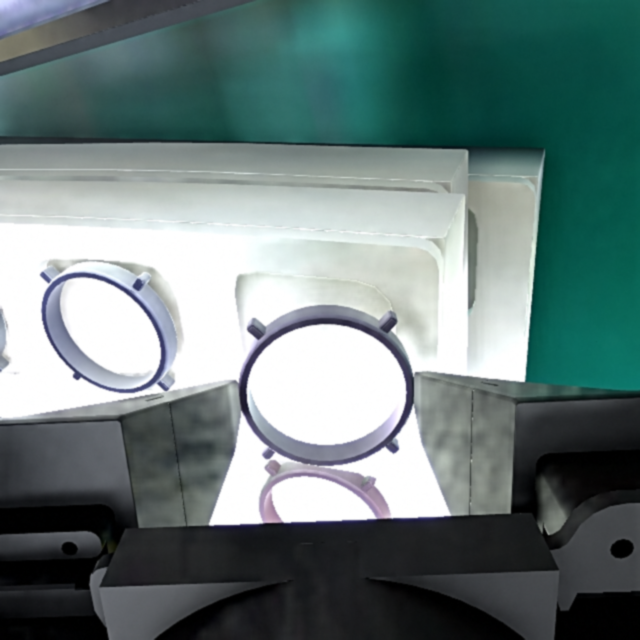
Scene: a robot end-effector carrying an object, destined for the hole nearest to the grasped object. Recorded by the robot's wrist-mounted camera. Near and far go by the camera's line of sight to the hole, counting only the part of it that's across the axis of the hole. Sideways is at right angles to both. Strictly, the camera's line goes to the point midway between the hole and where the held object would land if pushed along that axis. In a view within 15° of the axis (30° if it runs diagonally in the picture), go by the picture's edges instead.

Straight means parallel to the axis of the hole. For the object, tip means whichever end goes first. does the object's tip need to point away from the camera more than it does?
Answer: no
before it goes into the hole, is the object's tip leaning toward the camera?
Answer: no
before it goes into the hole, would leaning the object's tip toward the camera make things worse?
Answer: no
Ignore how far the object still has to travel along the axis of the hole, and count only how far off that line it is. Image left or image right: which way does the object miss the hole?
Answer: Image right
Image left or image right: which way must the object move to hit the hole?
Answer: Image left
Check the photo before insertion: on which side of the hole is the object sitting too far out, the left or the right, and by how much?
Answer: The right, 7.0 mm
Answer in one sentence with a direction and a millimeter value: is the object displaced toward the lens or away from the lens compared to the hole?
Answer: It is displaced 5.6 mm toward the lens.
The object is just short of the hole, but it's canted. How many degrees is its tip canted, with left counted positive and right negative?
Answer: +13°
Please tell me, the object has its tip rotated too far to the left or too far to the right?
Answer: Too far to the left.
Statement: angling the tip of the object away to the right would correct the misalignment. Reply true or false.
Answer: true
